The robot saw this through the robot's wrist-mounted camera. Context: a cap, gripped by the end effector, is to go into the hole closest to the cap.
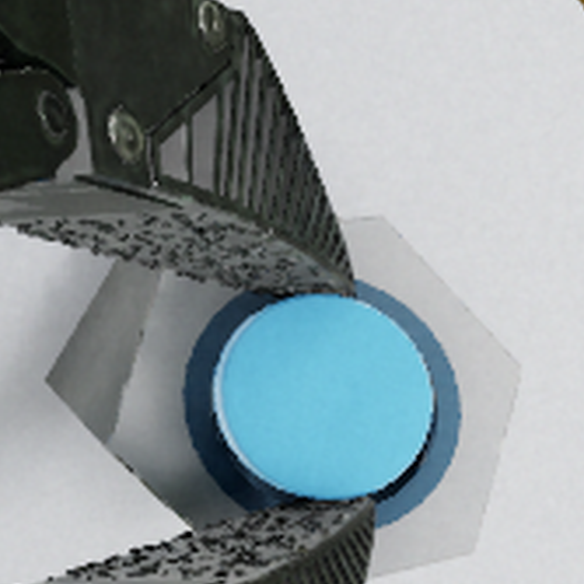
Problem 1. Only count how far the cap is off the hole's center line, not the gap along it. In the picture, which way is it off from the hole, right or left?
left
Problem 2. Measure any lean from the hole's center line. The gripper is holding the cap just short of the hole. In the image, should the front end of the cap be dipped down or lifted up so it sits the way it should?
down
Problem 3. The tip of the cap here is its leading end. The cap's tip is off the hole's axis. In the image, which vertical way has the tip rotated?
Up
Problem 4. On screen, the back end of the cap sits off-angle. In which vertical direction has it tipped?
Down
